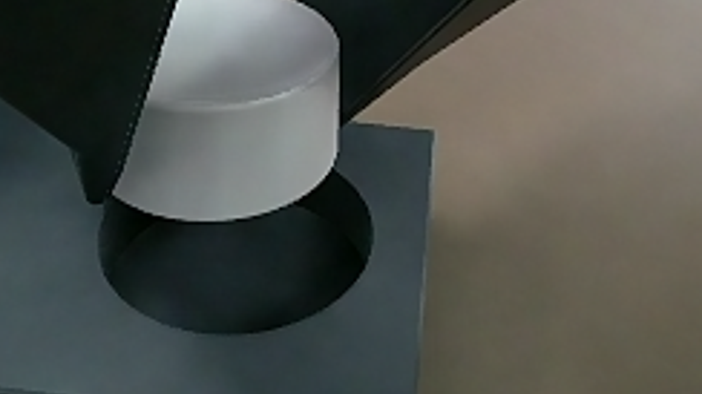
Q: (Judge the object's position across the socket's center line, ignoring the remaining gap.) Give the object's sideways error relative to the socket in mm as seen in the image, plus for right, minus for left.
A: -2.8 mm
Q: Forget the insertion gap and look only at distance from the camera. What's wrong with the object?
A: Too far from the camera.
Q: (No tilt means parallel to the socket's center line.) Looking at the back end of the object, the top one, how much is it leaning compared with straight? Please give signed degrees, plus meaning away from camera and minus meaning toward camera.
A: +3°
